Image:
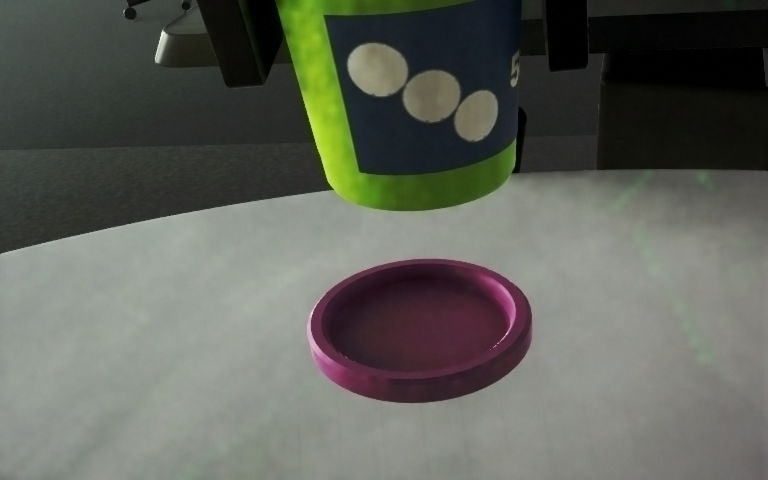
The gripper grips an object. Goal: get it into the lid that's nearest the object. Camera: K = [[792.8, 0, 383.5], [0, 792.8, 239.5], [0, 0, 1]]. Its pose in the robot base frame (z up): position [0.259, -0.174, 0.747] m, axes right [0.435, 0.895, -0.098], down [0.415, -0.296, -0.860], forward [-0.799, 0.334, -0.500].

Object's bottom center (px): [420, 171]
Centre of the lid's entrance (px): [418, 312]
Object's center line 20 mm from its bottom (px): [412, 75]
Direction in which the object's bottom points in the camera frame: [0.10, 0.87, 0.49]
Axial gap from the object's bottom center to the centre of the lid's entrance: 36 mm
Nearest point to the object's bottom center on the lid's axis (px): [404, 167]
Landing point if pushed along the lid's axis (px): [432, 318]
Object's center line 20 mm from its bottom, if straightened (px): [412, 76]
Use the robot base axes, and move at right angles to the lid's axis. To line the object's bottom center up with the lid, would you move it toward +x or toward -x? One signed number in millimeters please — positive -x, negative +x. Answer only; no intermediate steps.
4
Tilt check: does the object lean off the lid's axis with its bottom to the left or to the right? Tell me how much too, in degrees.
0°
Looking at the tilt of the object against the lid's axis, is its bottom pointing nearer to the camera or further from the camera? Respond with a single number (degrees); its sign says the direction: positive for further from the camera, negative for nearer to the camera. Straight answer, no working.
-1
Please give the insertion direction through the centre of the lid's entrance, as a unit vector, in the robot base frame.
[0.00, 0.00, -1.00]
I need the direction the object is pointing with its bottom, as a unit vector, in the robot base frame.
[0.01, -0.01, -1.00]
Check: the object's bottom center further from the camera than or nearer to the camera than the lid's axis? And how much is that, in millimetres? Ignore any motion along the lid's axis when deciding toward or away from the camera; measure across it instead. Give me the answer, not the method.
Nearer, 3 mm
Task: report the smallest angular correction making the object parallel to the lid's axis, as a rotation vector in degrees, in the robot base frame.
[0, 0, 0]
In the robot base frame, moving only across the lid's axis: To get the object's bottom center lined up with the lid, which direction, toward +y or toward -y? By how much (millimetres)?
-y, 2 mm
